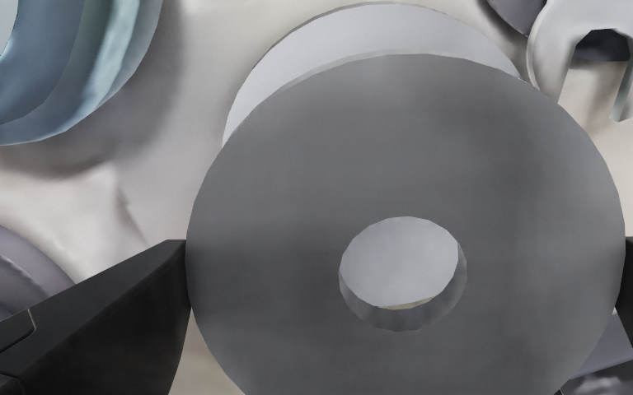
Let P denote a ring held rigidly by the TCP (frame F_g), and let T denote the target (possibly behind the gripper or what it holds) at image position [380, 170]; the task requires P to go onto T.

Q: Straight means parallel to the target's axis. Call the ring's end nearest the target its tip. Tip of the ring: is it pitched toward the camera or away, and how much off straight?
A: Away, 3°
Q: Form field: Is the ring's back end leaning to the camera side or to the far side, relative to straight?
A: The back end leans 3° to the camera side.
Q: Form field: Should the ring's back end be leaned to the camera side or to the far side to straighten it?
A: The back end should be leaned 3° to the far side.
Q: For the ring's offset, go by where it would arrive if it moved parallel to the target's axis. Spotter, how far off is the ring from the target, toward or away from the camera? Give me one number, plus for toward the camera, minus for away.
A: -3.8 mm
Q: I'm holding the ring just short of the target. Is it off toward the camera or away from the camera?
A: It's off away from the camera.
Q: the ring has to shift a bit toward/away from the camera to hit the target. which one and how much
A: toward, 3.8 mm
